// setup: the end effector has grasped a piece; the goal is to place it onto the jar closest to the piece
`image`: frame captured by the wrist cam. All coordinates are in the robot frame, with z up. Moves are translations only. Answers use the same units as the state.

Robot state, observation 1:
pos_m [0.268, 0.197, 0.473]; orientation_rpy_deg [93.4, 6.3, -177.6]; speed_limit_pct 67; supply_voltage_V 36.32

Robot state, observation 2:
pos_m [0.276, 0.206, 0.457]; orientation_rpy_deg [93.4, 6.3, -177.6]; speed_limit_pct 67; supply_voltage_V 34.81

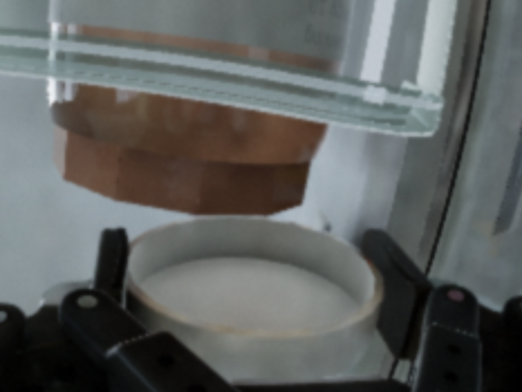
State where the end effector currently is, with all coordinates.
[0.276, 0.206, 0.457]
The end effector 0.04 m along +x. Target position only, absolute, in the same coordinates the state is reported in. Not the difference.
[0.316, 0.206, 0.457]
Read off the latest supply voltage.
34.81 V
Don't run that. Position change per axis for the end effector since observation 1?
[0.008, 0.009, -0.016]
